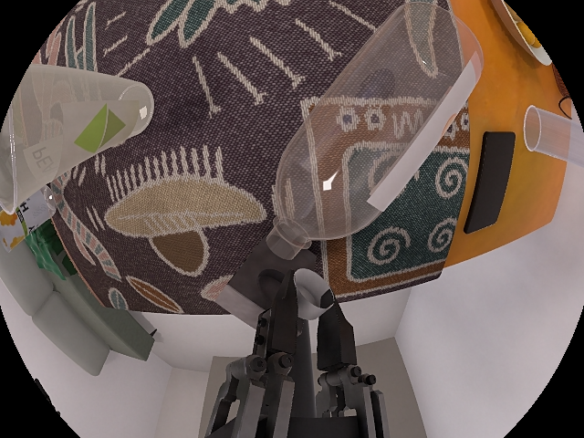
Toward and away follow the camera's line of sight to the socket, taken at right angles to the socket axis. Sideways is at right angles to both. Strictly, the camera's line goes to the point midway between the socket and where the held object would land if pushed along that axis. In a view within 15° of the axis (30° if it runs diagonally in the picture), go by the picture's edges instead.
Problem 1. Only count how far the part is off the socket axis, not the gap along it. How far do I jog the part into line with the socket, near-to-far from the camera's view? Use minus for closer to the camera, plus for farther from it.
+2.1 mm

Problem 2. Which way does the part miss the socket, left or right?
right

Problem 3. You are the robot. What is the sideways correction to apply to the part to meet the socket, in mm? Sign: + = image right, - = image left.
-16.6 mm

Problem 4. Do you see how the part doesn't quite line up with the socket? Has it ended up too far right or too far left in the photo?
It's ended up too far right.
